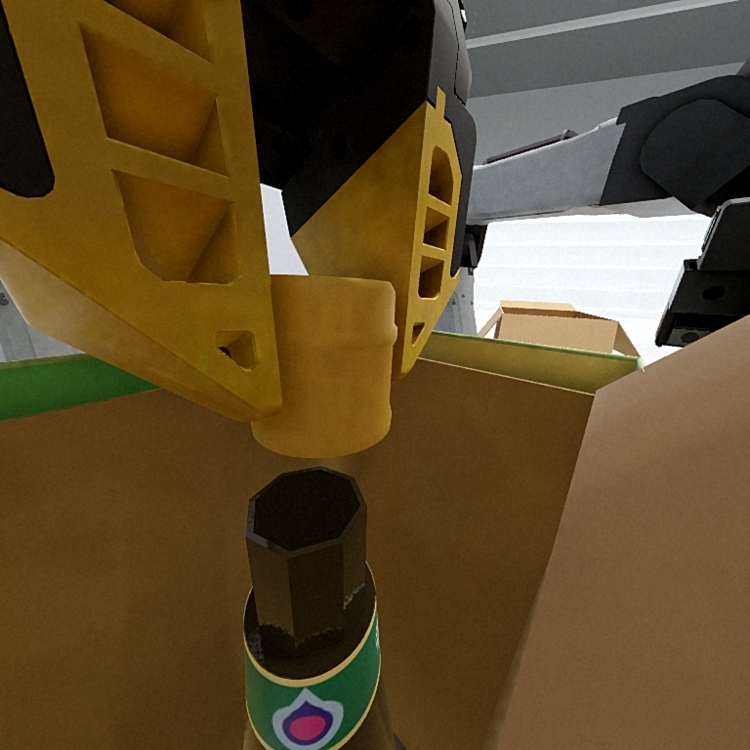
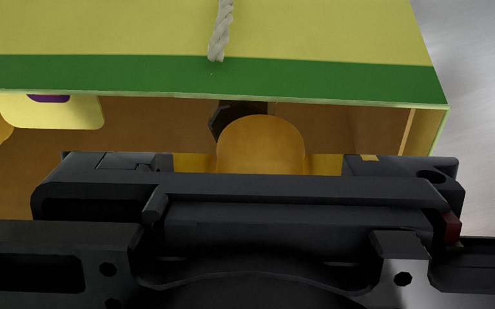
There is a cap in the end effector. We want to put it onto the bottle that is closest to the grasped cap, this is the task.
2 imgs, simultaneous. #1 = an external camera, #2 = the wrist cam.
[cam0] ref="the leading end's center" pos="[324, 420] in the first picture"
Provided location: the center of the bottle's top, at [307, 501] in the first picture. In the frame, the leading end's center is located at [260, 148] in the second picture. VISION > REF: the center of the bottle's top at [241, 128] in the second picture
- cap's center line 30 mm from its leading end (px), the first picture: [323, 297]
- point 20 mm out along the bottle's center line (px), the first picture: [304, 427]
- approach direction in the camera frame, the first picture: [-0.04, 0.95, 0.31]
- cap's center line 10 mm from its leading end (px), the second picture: [260, 166]
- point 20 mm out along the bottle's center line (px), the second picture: [237, 161]
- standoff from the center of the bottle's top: 16.9 mm
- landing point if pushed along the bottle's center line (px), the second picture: [262, 120]
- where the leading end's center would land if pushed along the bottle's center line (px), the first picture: [325, 475]
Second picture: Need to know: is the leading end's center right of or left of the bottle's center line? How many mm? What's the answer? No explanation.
right, 8.6 mm
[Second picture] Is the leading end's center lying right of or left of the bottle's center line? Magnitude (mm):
right, 8.6 mm
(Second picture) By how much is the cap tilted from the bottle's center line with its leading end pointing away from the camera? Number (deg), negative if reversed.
0.7
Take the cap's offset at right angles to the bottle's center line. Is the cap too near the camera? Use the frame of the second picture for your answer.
Yes
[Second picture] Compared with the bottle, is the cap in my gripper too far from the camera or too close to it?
It's too close to the camera.
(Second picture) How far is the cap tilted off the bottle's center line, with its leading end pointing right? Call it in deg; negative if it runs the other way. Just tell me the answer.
-1.3
